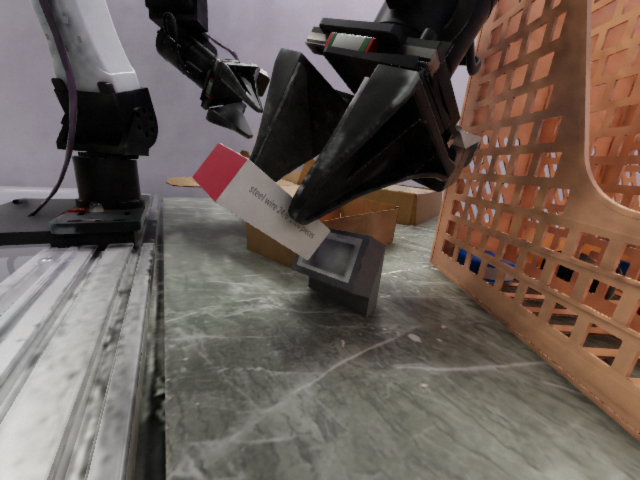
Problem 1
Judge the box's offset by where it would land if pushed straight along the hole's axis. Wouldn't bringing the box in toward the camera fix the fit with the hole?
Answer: Yes
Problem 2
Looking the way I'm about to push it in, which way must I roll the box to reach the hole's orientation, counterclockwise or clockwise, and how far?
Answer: Counterclockwise, 17°.
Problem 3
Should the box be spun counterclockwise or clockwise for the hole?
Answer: Counterclockwise
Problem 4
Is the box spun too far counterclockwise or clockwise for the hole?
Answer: Clockwise
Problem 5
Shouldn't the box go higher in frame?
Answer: No
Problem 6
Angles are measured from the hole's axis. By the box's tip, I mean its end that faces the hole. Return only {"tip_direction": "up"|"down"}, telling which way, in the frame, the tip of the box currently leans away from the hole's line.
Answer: {"tip_direction": "down"}
